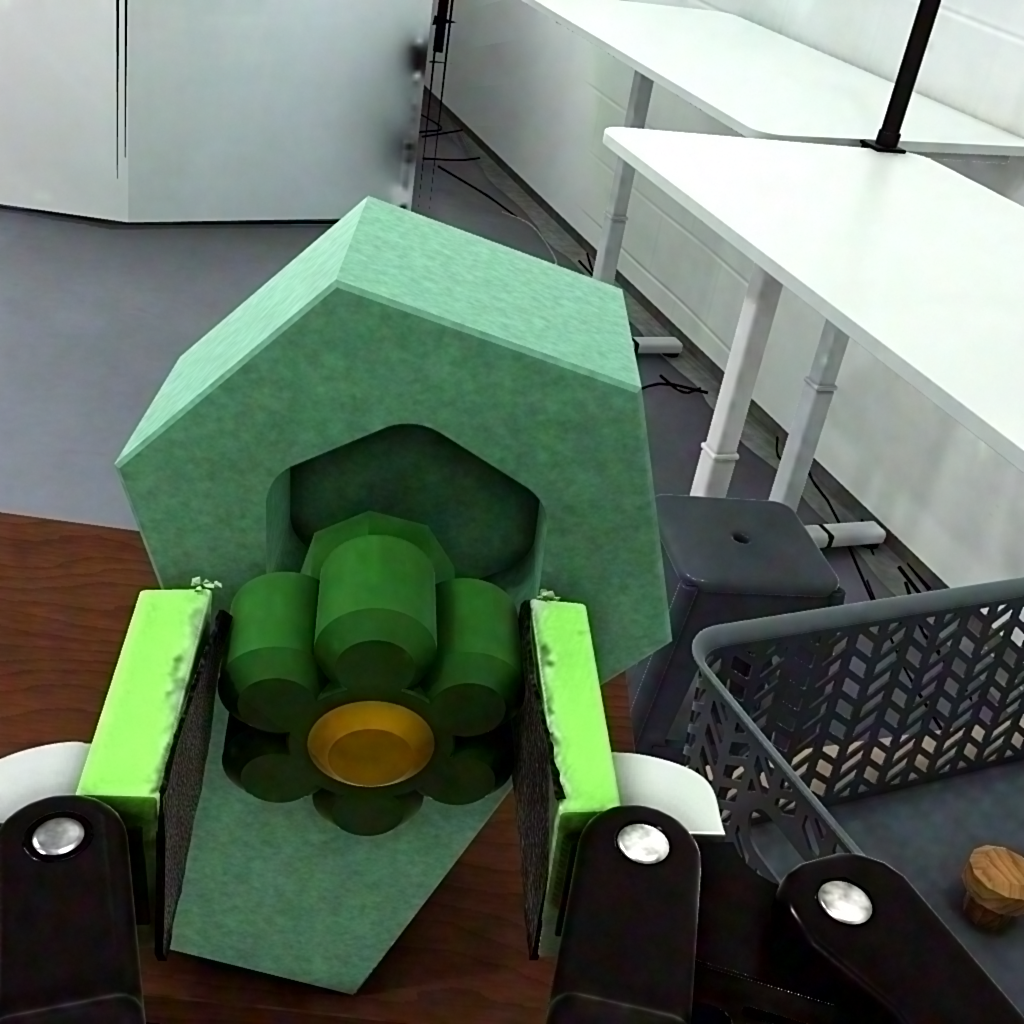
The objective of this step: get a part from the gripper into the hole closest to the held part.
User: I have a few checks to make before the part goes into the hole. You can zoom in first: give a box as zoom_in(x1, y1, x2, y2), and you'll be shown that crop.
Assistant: zoom_in(120, 220, 690, 790)
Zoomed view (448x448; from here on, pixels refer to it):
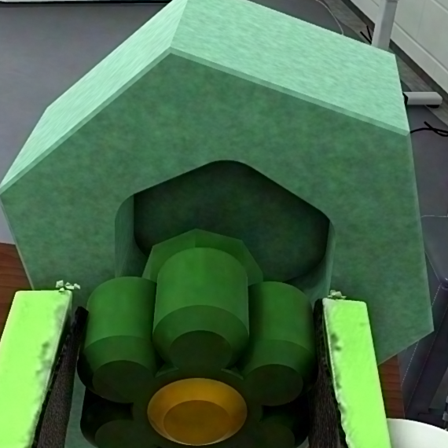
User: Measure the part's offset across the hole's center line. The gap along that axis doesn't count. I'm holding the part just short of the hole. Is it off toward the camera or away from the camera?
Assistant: It's off away from the camera.
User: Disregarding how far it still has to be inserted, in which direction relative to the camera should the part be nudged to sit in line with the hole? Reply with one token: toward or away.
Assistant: toward
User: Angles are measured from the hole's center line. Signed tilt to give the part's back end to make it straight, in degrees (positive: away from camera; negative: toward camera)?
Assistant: -6.0°
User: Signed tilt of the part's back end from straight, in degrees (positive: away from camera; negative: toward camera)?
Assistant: +6.0°
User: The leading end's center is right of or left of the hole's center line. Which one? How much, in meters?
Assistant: left, 0.004 m
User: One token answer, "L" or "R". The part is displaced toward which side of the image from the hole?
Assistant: L
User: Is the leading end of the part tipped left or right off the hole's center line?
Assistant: left
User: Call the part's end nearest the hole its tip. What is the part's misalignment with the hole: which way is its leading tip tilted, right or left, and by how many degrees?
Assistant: Left, 5.6 degrees
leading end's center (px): (201, 275)
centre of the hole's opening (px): (223, 266)
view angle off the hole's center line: 33.2 degrees
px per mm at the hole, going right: 5.6
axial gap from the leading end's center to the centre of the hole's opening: 0.003 m
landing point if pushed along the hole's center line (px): (203, 266)
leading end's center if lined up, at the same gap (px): (222, 274)
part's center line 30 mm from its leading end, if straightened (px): (180, 385)
